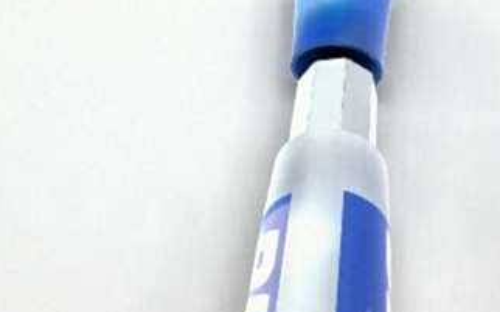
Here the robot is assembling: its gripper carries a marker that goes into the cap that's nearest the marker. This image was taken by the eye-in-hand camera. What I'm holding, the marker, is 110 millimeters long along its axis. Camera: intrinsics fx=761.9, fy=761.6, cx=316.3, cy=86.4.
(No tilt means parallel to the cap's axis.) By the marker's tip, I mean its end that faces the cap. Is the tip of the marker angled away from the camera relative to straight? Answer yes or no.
yes

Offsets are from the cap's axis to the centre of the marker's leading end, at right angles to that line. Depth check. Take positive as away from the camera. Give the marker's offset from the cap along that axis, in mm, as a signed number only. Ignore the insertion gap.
-2.8
